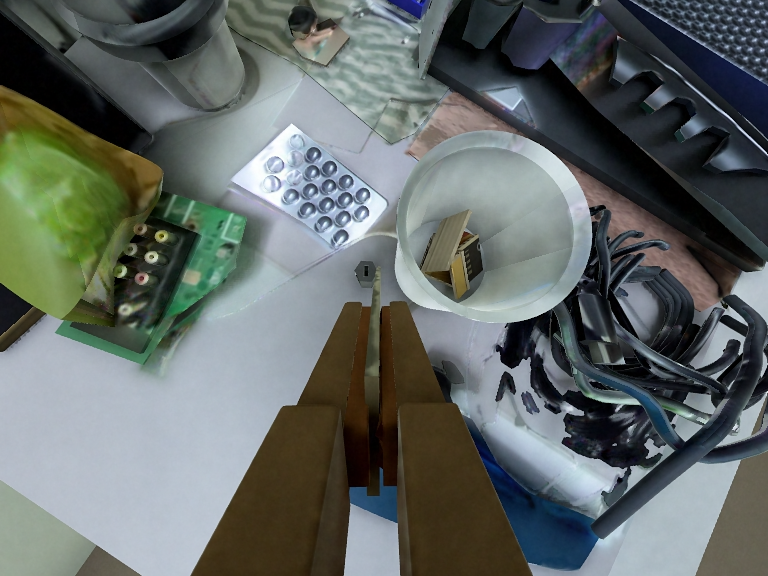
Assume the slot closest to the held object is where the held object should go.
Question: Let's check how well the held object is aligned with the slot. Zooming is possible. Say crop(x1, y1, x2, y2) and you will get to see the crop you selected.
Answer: crop(320, 220, 420, 320)
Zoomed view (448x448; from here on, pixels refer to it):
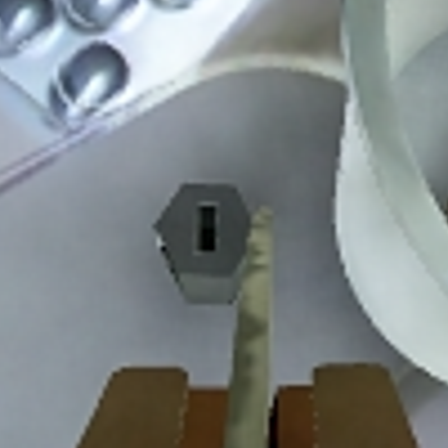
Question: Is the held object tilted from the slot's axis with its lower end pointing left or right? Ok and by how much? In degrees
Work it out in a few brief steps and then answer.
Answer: Lower end at (264, 212)
50 mm back along its center line: (258, 339)
If it were straight, that would be at (283, 90)
The difference has a component of 23.1 px left
At about 12.61 px/mm, that's 23.1 / 12.61 = 1.8 mm
Its top leans asin(1.8 / 50) = 2° that way, so its lower end points right
So: right, 2°
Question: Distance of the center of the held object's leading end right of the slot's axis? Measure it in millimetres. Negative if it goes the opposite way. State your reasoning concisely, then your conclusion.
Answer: Lower end at (264, 212), slot at (206, 229)
Gap along the axis ≈ 21.5 mm
Pushed straight in, it lands at (259, 242)
Its miss has a component of 52.9 px right
Scale that way ≈ 7.07 px/mm
Offset = 52.9 / 7.07 = 7.5 mm
So: 7.5
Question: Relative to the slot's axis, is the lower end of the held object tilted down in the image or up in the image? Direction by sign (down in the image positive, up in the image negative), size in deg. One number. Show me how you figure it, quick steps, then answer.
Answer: Lower end at (264, 212)
50 mm back along its center line: (258, 339)
If it were straight, that would be at (283, 90)
The difference has a component of 240.6 px down in the image
At about 12.42 px/mm, that's 240.6 / 12.42 = 19.4 mm
Its top leans asin(19.4 / 50) = 23° that way, so its lower end points up in the image
So: -23
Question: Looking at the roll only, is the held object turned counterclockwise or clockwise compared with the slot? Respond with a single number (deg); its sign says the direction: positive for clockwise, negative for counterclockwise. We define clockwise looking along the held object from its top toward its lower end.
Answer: -4
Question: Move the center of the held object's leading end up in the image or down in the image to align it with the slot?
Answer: up
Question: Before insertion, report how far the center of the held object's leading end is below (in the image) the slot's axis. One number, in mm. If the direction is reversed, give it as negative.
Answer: 1.8
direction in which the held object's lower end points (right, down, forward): [-0.01, -0.28, 0.96]
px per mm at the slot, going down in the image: 7.0
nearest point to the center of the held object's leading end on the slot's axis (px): (203, 197)
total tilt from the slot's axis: 23°
